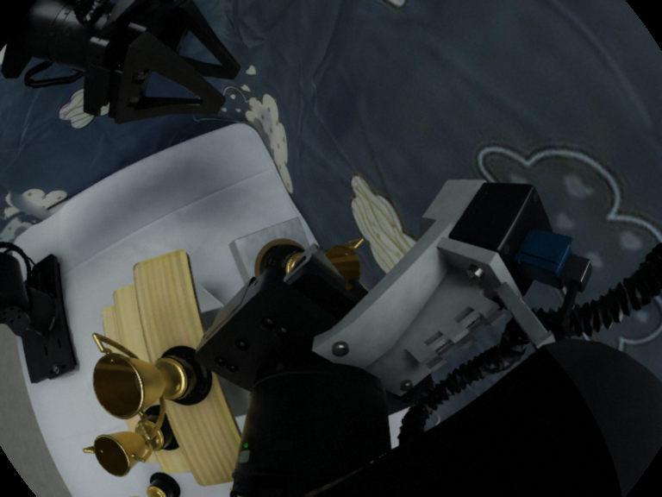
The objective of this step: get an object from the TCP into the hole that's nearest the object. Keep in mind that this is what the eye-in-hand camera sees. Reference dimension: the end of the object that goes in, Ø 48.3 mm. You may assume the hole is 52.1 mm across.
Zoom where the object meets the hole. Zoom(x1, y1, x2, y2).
zoom(230, 220, 370, 360)
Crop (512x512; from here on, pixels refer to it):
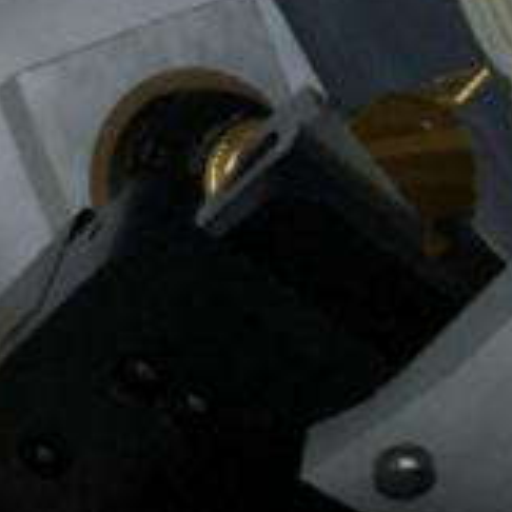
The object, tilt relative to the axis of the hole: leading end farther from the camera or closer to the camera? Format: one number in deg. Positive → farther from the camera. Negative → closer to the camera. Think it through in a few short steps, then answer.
Leading end at (216, 181)
50 mm back along its center line: (296, 181)
If it were straight, that would be at (305, 168)
The difference has a component of 10.7 px closer to the camera
At about 4.1 px/mm, that's 10.7 / 4.1 = 2.6 mm
Its tail end leans asin(2.6 / 50) = 3° that way, so its leading end points farther from the camera
Answer: +3
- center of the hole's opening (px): (200, 182)
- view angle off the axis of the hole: 22°
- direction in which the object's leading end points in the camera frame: [-0.49, 0.07, 0.87]
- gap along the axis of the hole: 11.4 mm
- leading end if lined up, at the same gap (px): (216, 179)
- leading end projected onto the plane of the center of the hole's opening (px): (200, 183)
